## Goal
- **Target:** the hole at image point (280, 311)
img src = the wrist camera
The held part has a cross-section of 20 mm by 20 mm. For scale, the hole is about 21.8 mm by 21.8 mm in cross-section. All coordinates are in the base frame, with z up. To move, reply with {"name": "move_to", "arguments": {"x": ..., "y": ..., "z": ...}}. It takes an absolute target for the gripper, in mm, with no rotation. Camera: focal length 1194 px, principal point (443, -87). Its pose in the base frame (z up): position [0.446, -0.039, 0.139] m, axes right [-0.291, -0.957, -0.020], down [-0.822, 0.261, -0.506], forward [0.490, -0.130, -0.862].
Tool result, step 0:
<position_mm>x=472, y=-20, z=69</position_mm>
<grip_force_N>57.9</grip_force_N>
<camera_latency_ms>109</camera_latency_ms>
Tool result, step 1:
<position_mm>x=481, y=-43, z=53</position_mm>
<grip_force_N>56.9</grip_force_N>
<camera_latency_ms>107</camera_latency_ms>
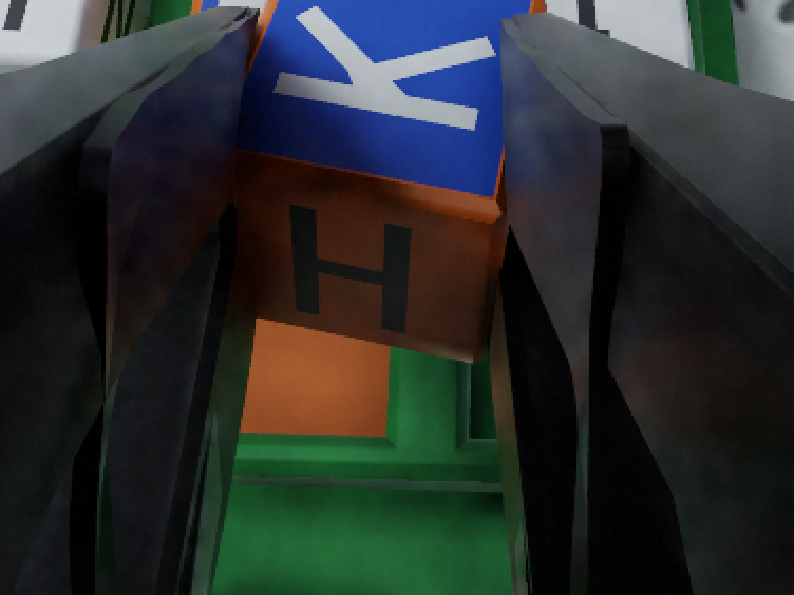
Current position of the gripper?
x=481, y=-43, z=53

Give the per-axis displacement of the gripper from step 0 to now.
x=9, y=-23, z=-16
